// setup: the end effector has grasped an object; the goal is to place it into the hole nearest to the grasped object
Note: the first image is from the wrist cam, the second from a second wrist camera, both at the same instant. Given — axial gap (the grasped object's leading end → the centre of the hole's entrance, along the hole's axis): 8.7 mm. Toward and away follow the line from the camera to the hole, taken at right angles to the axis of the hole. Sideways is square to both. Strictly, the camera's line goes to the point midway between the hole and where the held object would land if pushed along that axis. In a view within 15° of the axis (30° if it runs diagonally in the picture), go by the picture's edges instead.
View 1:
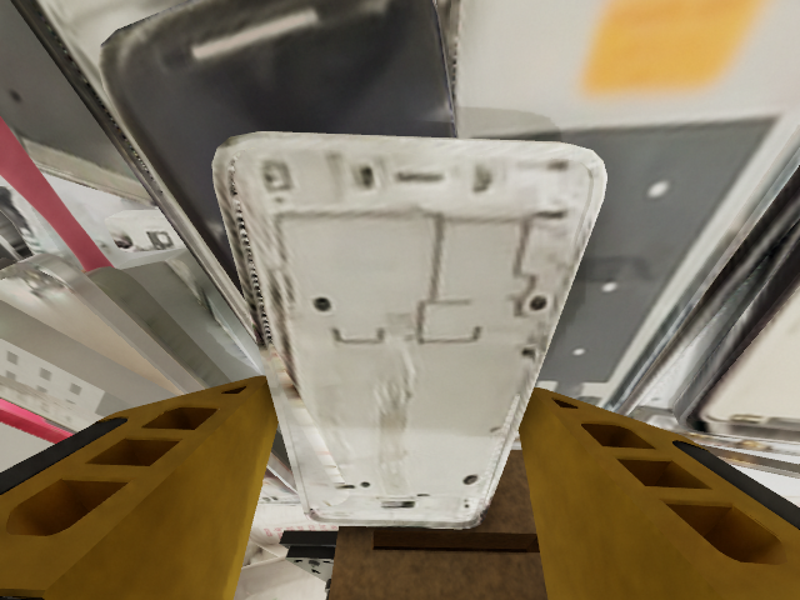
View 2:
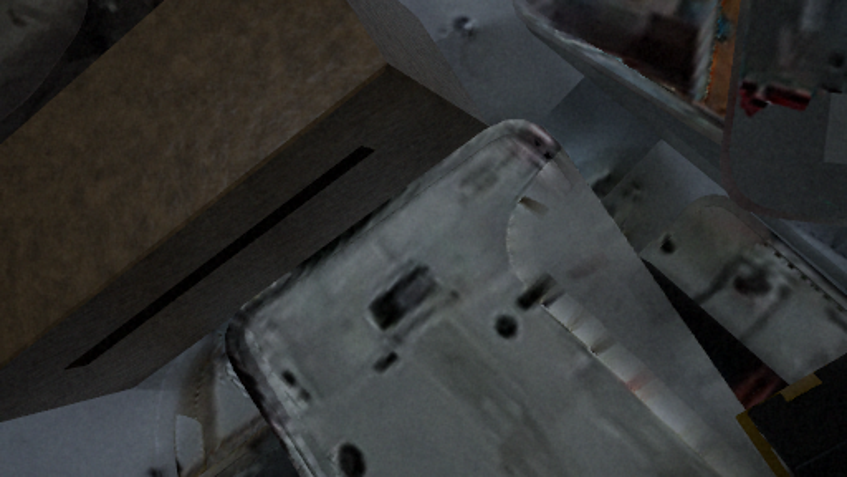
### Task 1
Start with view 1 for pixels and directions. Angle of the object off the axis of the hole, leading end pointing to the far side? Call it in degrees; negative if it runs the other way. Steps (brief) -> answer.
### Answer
If it were straight, the object would be seen about 17° from end-on
It's seen about 23° from end-on
Its back end leans 23 - 17 = 6° to the far side, so its leading end points to the near side
=> -6
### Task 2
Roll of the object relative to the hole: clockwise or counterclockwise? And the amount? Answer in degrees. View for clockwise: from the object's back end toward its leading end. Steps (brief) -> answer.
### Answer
Across its leading end, its midline runs from x=317, y=518 to x=470, y=522
Matched to the hole, that would run from x=317, y=518 to x=470, y=521
So it's rolled about 0°
=> 0 degrees
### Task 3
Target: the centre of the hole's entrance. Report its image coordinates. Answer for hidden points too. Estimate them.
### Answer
x=458, y=541
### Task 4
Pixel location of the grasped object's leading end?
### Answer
x=394, y=520
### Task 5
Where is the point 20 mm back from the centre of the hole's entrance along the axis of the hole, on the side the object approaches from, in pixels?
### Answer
x=465, y=524
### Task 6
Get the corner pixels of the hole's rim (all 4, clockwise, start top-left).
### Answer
x=372, y=530, x=540, y=533, x=546, y=553, x=371, y=549
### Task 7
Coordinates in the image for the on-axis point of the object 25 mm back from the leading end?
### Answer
x=395, y=489
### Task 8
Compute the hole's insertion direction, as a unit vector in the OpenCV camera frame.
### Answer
[-0.04, 0.80, 0.60]
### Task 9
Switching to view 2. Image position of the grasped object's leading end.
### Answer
x=362, y=221
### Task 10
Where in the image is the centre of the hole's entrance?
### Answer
x=212, y=264
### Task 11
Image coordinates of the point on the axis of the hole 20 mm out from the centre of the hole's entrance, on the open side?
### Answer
x=265, y=358
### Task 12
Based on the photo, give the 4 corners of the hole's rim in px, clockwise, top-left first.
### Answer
x=62, y=370, x=361, y=145, x=375, y=150, x=87, y=365
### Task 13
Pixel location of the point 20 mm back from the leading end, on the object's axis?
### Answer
x=424, y=315
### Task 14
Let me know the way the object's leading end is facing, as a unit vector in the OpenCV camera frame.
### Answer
[-0.55, -0.83, 0.09]
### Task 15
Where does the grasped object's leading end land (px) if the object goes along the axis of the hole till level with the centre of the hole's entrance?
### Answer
x=337, y=180
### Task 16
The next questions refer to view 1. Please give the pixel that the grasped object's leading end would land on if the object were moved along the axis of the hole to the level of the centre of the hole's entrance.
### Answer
x=393, y=527
